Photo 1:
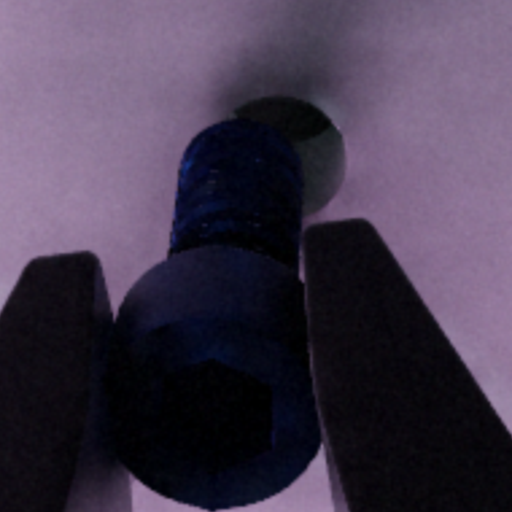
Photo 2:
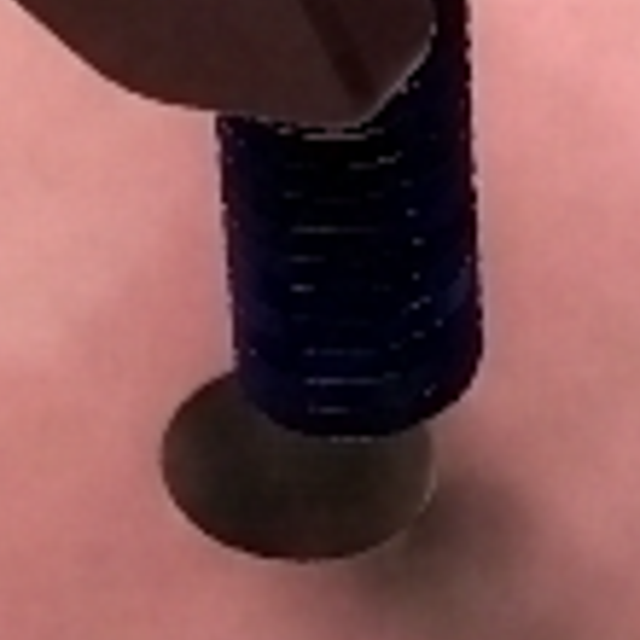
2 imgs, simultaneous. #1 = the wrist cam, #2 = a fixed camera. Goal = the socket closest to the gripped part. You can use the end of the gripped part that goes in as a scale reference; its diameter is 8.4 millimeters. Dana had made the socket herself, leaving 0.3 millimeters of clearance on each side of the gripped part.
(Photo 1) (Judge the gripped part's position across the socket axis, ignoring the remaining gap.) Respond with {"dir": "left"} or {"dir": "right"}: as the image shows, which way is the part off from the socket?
{"dir": "left"}

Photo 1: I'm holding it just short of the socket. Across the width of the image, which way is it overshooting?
To the left.

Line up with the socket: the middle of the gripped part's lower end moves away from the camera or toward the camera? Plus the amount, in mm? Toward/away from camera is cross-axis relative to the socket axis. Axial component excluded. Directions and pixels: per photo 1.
0.2 mm away

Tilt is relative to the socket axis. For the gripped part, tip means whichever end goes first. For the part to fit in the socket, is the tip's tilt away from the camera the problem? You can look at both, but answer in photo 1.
No

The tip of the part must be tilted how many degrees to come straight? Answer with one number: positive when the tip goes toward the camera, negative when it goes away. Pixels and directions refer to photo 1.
-5°

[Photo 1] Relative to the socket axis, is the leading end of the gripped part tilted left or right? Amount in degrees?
1 degree left

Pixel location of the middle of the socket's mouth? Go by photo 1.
(279, 159)

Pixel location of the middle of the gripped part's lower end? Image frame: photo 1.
(241, 169)

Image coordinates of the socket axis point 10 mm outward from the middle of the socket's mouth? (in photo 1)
(272, 221)

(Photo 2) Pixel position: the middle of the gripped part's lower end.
(359, 364)

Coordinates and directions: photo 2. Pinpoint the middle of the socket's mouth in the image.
(298, 457)

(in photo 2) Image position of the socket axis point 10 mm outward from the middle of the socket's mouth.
(311, 242)

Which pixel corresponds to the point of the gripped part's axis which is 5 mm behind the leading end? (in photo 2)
(356, 250)

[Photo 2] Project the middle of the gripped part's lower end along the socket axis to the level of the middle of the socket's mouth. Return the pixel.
(355, 426)

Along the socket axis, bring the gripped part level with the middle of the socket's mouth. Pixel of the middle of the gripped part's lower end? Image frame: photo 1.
(244, 152)
